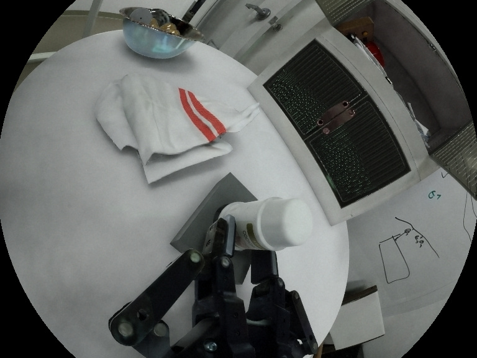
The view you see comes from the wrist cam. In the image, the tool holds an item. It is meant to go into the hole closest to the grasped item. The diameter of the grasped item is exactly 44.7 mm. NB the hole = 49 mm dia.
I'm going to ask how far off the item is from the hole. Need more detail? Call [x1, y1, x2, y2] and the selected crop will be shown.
[180, 170, 340, 330]
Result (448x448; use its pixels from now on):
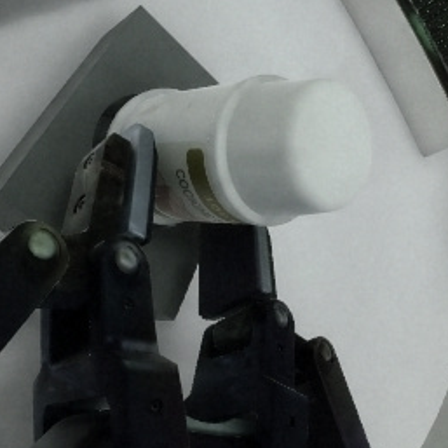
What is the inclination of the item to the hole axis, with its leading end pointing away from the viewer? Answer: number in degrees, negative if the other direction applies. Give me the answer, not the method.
11
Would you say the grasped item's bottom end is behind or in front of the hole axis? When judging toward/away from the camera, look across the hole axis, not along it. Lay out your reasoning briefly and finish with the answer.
Leading end at (164, 156), hole at (153, 159)
Gap along the axis ≈ 9.9 mm
Pushed straight in, it lands at (146, 163)
Its miss has a component of 7.9 px toward the viewer
Scale that way ≈ 2.22 px/mm
Offset = 7.9 / 2.22 = 3.6 mm
=> In front
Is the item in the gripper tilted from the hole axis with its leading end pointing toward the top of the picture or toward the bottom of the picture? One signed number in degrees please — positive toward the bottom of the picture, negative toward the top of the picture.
-10
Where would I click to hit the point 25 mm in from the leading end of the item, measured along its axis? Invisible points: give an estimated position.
(211, 153)
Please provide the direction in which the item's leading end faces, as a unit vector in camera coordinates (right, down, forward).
[-0.53, 0.27, 0.81]
